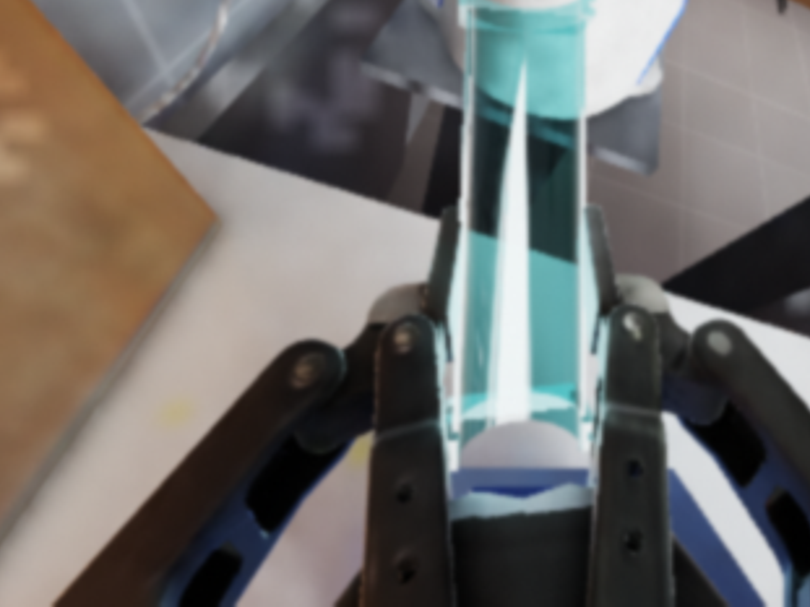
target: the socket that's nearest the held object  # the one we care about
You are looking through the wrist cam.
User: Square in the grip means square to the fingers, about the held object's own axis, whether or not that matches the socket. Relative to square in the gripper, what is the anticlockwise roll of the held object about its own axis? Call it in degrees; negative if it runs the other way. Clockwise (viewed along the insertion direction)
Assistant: 6
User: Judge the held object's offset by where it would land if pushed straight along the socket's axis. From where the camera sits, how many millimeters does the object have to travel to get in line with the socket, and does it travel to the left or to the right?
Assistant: 15.2 mm, to the right
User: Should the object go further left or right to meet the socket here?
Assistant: right
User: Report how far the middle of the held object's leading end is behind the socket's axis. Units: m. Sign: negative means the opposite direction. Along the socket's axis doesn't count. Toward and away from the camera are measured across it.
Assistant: 0.0024
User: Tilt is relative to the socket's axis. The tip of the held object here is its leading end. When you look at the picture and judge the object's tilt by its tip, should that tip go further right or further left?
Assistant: The tip should go further left.
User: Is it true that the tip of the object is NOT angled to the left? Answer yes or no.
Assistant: yes
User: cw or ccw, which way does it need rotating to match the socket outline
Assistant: ccw
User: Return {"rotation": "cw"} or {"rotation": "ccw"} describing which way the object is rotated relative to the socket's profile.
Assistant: {"rotation": "cw"}
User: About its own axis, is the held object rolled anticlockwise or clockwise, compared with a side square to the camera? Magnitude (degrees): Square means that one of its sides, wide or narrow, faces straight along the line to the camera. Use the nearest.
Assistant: Anticlockwise, 6 degrees
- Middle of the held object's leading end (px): [517, 435]
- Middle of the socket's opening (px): [553, 522]
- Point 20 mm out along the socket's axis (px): [567, 448]
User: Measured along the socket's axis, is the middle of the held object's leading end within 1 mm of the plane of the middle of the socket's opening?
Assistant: No
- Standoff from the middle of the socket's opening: 0.0189 m
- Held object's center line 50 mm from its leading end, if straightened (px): [551, 266]
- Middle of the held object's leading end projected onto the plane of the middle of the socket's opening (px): [503, 503]
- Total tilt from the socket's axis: 11 degrees
